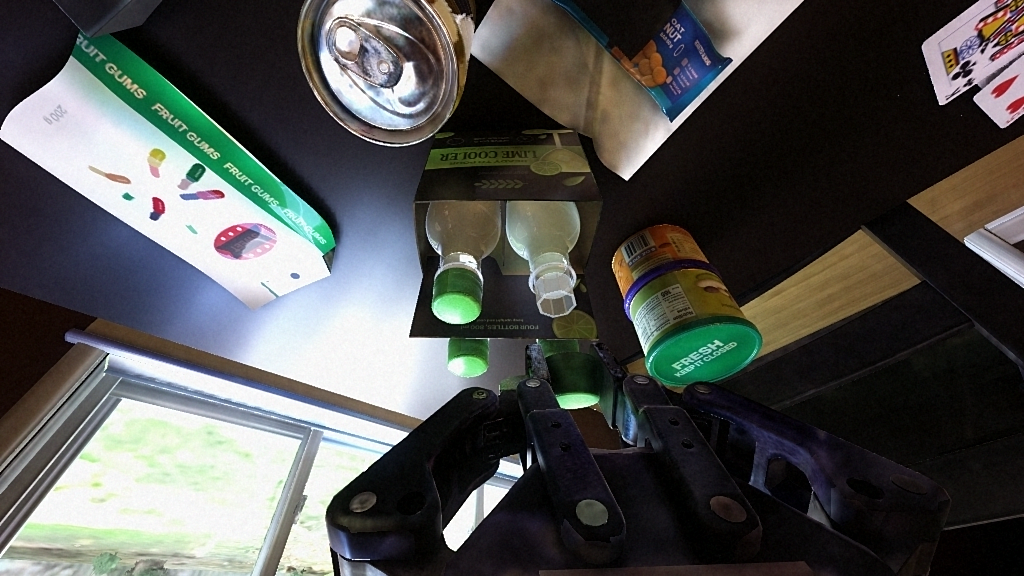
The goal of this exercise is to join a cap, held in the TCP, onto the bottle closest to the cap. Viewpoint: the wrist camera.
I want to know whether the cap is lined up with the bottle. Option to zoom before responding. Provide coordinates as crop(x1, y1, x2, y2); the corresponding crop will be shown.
crop(500, 270, 660, 430)
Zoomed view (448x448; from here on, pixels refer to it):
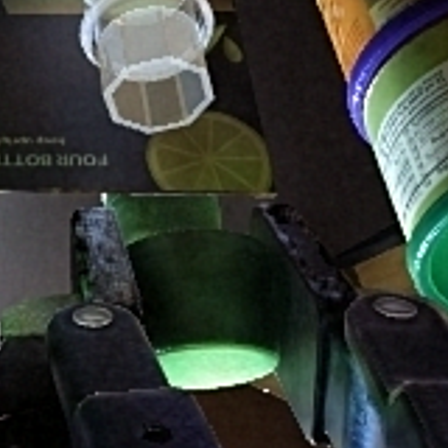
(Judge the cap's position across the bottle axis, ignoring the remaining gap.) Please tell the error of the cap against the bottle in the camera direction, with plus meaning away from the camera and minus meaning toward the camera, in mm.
+2 mm
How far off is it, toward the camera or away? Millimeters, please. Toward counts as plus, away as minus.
-2 mm
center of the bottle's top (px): (158, 96)
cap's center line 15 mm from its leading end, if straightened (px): (203, 344)
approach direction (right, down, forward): [-0.04, -0.70, 0.71]
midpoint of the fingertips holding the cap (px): (182, 258)
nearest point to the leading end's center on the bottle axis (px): (186, 253)
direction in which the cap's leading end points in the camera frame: [-0.03, -0.83, 0.55]
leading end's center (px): (188, 260)
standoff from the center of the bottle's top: 35 mm
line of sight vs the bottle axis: 48 degrees
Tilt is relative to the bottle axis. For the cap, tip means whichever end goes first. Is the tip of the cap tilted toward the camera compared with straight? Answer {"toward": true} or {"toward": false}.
{"toward": true}
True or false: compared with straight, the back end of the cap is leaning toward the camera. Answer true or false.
false
